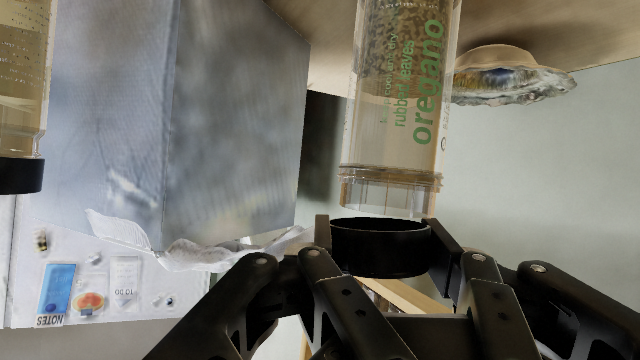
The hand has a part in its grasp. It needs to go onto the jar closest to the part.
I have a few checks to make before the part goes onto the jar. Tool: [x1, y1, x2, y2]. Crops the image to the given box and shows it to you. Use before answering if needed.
[300, 160, 470, 330]
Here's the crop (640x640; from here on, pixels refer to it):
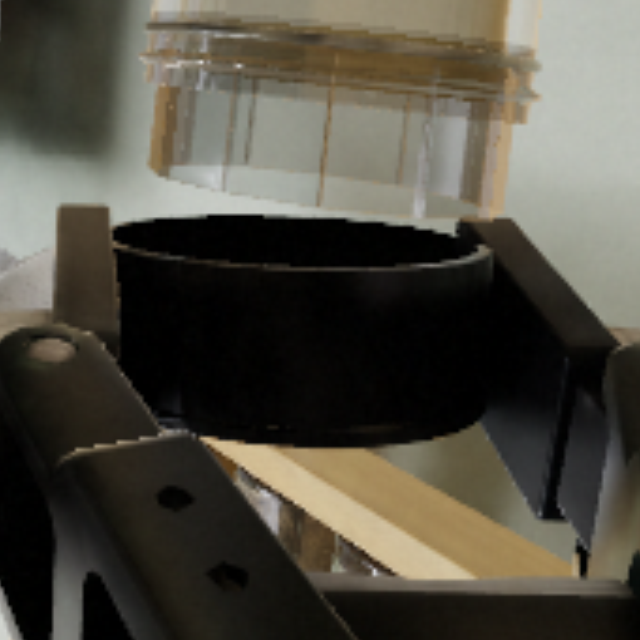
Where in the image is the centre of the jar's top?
[320, 189]
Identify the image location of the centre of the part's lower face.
[287, 237]
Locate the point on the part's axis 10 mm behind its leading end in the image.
[286, 315]
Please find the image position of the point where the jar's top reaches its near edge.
[320, 208]
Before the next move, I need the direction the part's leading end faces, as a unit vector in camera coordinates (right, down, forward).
[0.01, -1.00, -0.01]
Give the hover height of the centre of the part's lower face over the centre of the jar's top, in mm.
7.0
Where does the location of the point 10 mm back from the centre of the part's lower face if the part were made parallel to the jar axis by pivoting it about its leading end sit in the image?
[279, 314]
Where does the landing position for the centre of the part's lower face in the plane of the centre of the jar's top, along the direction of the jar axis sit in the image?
[294, 184]
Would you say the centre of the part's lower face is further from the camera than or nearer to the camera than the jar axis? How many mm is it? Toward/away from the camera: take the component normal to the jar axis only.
Can't tell exactly from this view: somewhere between 0.0 mm and 21.0 mm further. A closer look or another angle would help.
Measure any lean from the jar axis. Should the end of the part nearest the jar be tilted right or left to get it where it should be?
right
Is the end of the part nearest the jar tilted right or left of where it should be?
left
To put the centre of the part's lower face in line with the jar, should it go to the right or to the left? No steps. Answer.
Right
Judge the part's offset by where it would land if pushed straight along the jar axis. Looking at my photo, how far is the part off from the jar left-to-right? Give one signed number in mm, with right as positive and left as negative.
-3.3 mm
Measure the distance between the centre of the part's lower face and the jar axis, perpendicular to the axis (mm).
4.7
